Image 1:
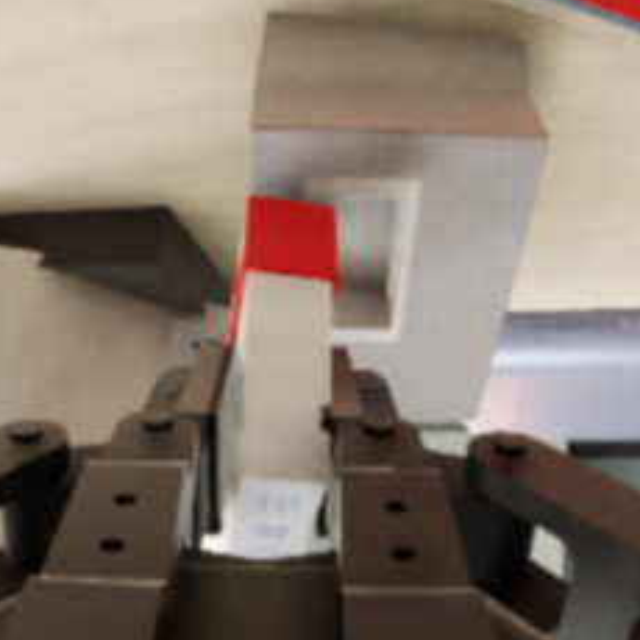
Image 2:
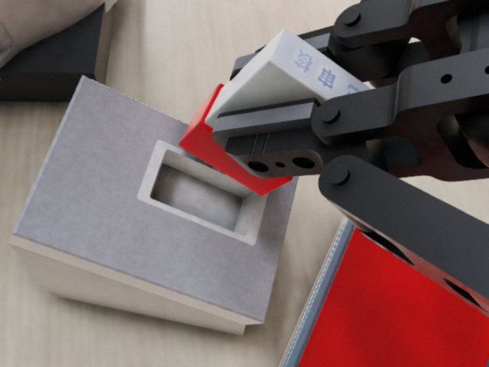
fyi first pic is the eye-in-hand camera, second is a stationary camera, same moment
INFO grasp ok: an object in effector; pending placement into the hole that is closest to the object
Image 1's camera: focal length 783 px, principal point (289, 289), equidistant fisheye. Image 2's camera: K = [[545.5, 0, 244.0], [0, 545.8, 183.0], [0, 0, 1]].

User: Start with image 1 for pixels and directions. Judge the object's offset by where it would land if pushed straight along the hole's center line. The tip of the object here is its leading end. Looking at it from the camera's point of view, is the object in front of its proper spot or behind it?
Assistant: front
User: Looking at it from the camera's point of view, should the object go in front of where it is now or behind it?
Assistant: behind
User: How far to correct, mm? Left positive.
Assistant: -17 mm
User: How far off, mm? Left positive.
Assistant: 17 mm
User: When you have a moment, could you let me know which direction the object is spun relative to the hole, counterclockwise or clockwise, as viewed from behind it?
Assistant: Clockwise
